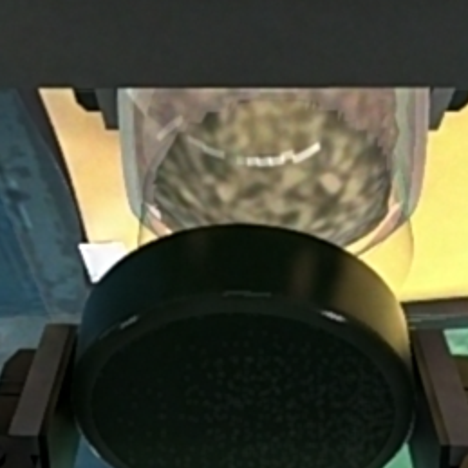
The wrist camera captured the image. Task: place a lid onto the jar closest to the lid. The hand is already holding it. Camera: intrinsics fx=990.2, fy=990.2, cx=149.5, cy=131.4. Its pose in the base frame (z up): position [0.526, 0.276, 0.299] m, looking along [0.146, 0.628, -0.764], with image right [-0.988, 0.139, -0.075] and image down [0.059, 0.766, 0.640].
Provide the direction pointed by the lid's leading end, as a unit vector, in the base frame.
[0.00, 0.05, -1.00]
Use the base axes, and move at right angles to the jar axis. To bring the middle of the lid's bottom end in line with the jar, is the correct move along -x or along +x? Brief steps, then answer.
Move right ≈ 6.9 mm, along [-1.00, 0.06, 0.00]
Move farther from the camera ≈ -0.4 mm, along [0.06, 1.00, 0.00]
x: 6.9 × -1.0 + -0.4 × 0.06 = -6.9 mm
Answer: -x
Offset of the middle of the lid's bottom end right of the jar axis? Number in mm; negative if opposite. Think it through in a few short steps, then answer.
Leading end at [241, 340], jar at [272, 220]
Gap along the axis ≈ 33.6 mm
Pushed straight on, it lands at [241, 222]
Its miss has a component of 30.5 px left
Scale that way ≈ 4.45 px/mm
Offset = 30.5 / 4.45 = 6.9 mm
Answer: -6.9
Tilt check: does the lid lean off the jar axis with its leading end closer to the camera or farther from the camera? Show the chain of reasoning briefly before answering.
If it were straight, the lid would be seen about 52° from end-on
It's seen about 49° from end-on
Its rear end leans 52 - 49 = 3° closer to the camera, so its leading end points farther from the camera
Answer: farther
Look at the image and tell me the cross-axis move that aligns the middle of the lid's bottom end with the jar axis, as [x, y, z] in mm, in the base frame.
[-6.9, 0.0, 0.0]
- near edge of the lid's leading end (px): [238, 220]
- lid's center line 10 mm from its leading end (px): [241, 380]
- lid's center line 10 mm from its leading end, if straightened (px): [241, 382]
